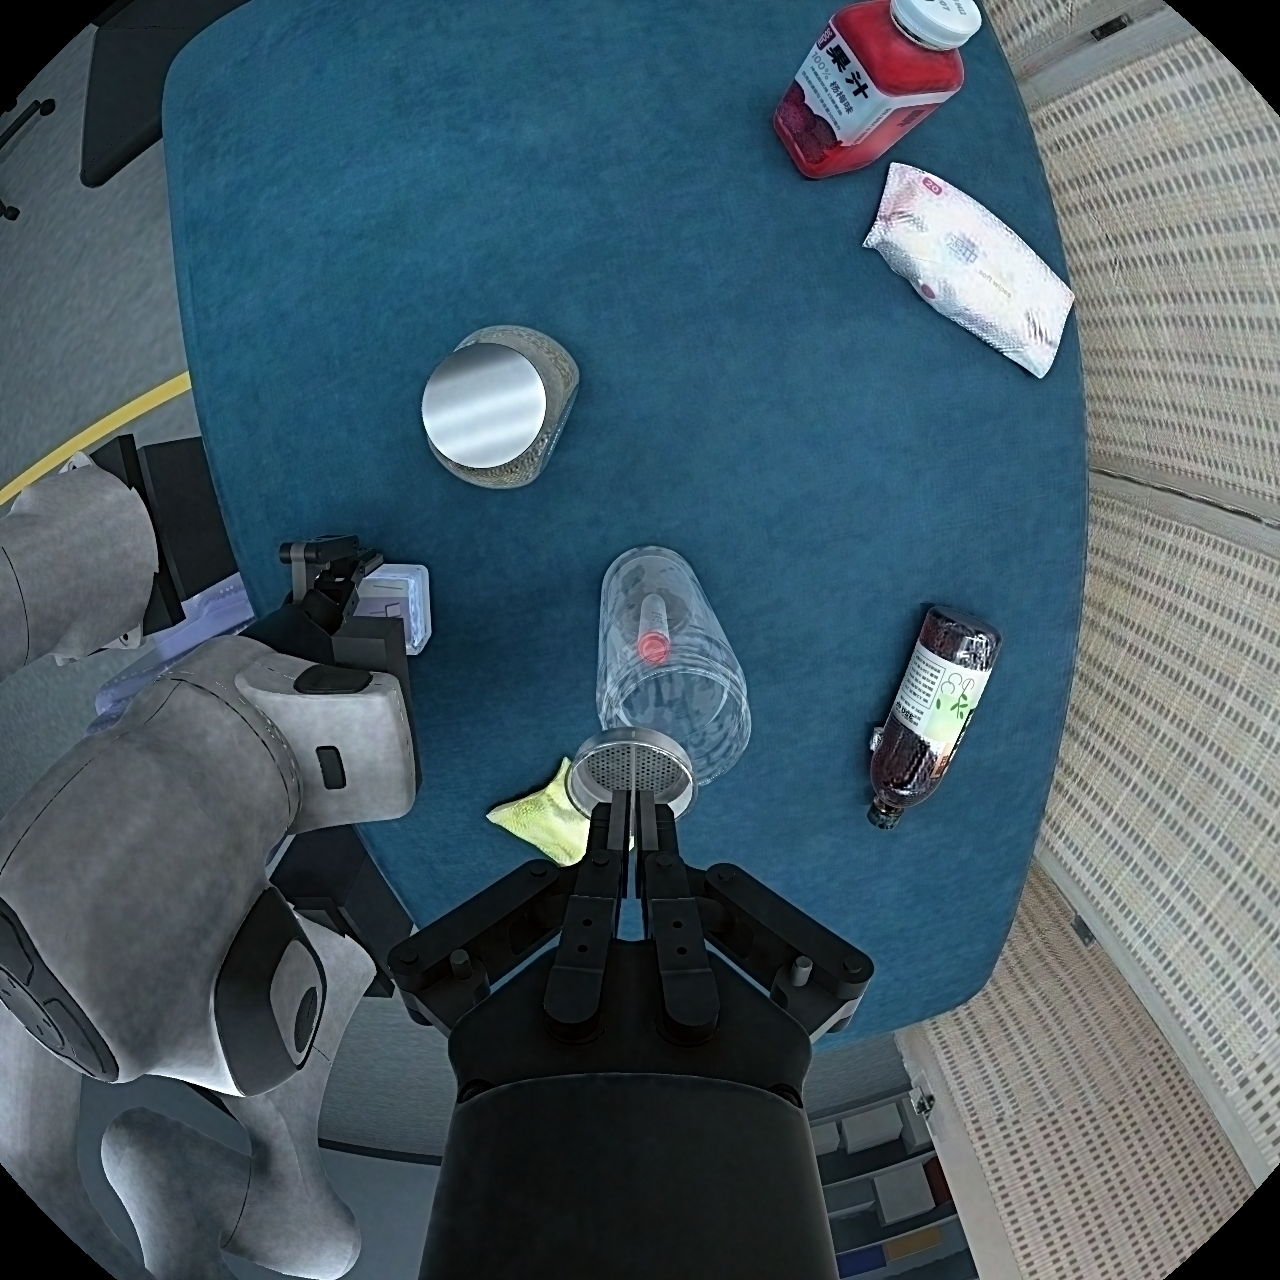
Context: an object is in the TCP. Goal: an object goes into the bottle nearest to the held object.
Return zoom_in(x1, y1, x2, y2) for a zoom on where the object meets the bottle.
zoom_in(460, 550, 870, 960)
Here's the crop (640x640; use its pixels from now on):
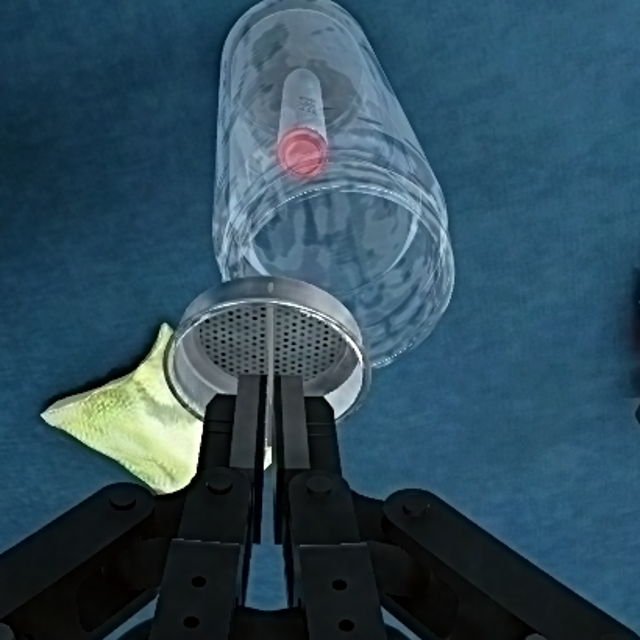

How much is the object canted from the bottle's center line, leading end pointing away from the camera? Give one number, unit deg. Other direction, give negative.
-9

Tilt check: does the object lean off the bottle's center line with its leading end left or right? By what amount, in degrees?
7° right

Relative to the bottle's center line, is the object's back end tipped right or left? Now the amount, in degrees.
7° left

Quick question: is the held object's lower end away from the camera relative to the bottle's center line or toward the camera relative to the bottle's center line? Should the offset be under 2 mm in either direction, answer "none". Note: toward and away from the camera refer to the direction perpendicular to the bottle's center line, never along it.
away

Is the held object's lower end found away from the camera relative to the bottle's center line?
yes
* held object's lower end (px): (270, 337)
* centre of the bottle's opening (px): (341, 286)
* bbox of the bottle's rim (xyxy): [236, 193, 444, 370]
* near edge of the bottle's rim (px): (331, 193)
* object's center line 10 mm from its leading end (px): (267, 366)
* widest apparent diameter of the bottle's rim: 209 px
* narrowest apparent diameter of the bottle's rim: 173 px
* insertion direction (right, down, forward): [-0.05, -0.38, 0.92]
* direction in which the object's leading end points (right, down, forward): [0.06, -0.53, 0.85]
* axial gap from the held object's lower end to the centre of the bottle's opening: 6 mm
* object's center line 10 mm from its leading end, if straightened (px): (271, 361)
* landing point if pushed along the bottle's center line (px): (269, 324)
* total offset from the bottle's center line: 22 mm
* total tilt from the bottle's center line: 11°
